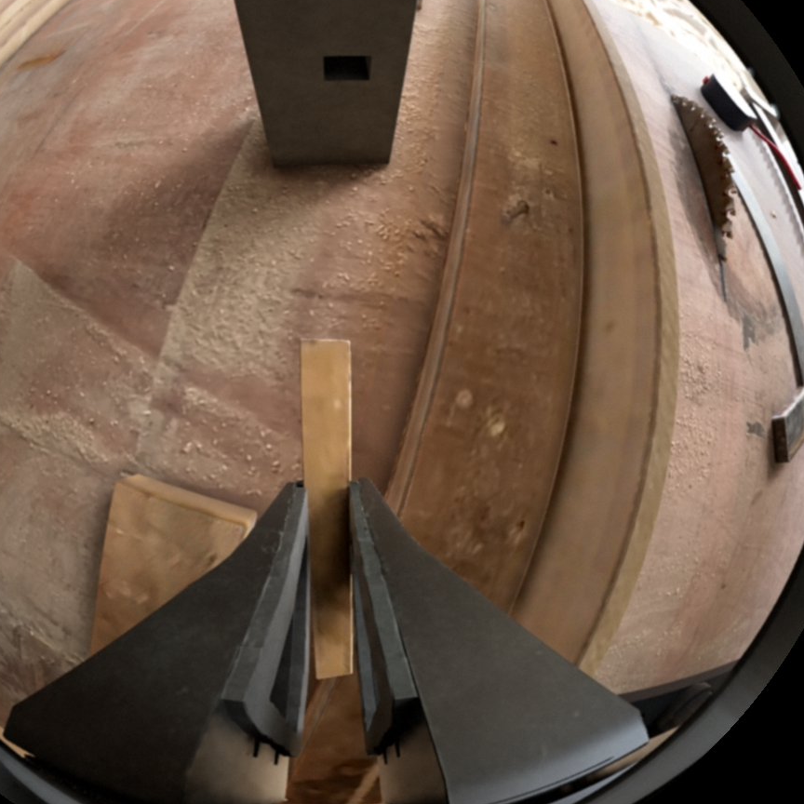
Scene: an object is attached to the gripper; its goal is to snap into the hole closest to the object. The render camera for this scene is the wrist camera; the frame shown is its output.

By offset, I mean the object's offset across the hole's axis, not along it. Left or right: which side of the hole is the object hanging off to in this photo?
left
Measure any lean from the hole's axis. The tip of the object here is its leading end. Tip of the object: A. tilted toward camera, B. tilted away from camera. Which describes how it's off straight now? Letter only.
A
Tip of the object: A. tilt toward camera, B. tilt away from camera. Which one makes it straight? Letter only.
B
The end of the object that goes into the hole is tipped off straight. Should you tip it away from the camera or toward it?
away
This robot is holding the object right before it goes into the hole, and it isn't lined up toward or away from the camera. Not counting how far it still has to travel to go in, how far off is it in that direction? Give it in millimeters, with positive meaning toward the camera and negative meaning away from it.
-2.0 mm
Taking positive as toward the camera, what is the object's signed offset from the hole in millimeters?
-2.0 mm
